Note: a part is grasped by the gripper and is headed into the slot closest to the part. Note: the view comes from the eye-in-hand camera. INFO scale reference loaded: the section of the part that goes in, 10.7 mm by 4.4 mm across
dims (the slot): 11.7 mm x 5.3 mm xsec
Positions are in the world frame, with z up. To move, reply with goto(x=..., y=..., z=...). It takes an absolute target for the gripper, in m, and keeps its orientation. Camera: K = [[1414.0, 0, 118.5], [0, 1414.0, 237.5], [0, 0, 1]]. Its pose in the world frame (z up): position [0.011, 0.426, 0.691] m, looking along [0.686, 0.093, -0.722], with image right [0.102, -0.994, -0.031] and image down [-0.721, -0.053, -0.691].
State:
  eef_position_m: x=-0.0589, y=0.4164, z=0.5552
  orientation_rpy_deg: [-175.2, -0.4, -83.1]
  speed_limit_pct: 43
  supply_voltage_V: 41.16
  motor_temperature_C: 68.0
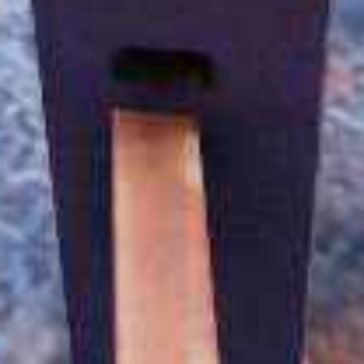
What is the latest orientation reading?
[-175.2, -0.4, -83.1]
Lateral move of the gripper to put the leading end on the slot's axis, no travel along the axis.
goto(x=-0.0589, y=0.4157, z=0.5612)
